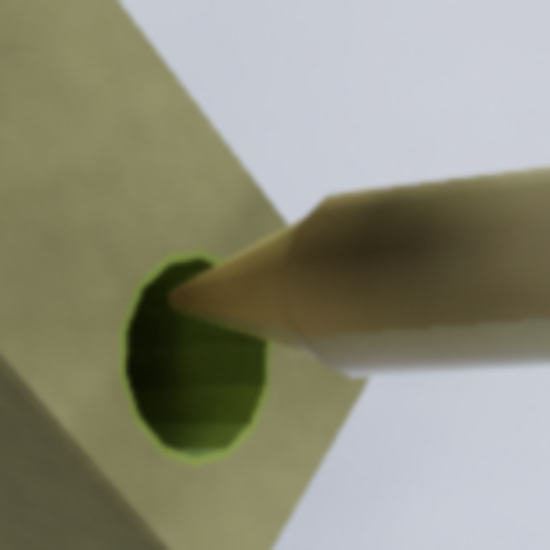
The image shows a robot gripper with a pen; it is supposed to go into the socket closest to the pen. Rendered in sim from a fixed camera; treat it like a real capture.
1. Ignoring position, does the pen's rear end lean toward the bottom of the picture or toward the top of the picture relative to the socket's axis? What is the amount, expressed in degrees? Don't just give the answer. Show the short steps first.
Leading end at (175, 299)
20 mm back along its center line: (453, 274)
If it were straight, that would be at (456, 280)
The difference has a component of 6.9 px toward the top of the picture
At about 20.19 px/mm, that's 6.9 / 20.19 = 0.3 mm
Its rear end leans asin(0.3 / 20) = 1° that way, so its leading end points toward the bottom of the picture
=> 1° up

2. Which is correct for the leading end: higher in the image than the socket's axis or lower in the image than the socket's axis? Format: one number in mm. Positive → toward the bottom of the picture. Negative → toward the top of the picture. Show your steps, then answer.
Leading end at (175, 299), socket at (197, 357)
Gap along the axis ≈ 0.7 mm
Pushed straight in, it lands at (166, 300)
Its miss has a component of 58.4 px toward the top of the picture
Scale that way ≈ 18.2 px/mm
Offset = 58.4 / 18.2 = 3.2 mm
=> -3.2

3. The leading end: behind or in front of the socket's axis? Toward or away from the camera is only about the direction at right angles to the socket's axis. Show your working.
Leading end at (175, 299), socket at (197, 357)
Gap along the axis ≈ 0.7 mm
Pushed straight in, it lands at (166, 300)
Its miss has a component of 28.4 px toward the viewer
Scale that way ≈ 13.05 px/mm
Offset = 28.4 / 13.05 = 2.2 mm
=> In front
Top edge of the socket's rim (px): (192, 257)
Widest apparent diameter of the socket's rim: 196 px
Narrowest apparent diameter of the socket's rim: 139 px
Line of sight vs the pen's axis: 43°
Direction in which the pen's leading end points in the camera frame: [-0.74, 0.10, 0.67]
